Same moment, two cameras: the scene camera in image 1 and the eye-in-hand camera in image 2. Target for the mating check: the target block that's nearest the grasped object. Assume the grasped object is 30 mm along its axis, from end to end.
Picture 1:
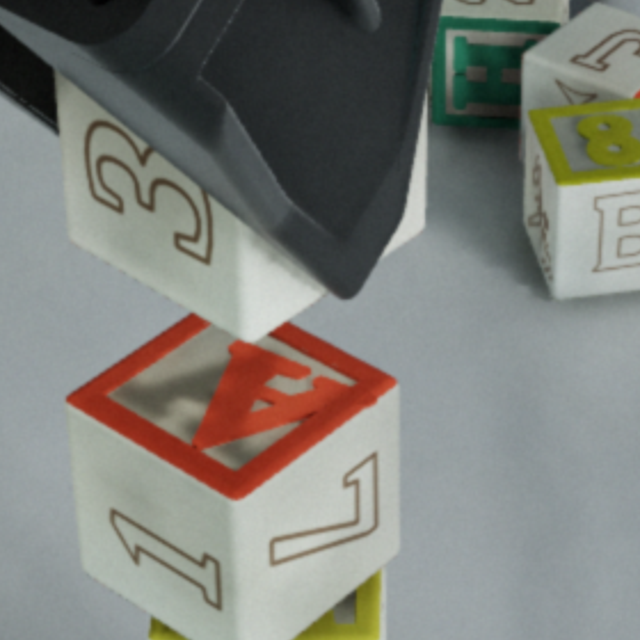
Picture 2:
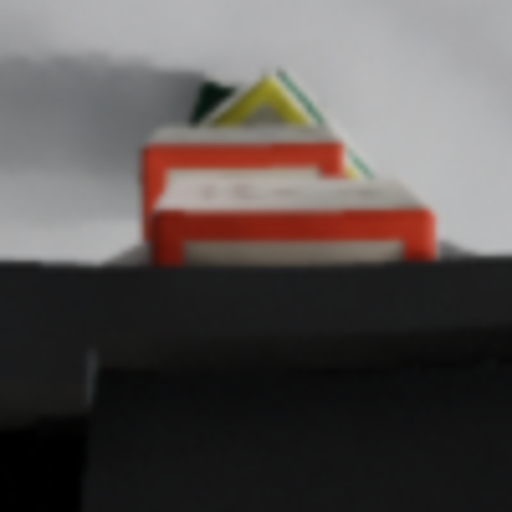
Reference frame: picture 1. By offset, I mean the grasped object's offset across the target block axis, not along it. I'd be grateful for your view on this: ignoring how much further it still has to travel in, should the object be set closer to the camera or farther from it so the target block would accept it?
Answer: farther

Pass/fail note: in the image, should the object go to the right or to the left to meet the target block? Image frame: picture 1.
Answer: To the left

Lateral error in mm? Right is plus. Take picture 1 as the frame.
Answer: 2.8 mm
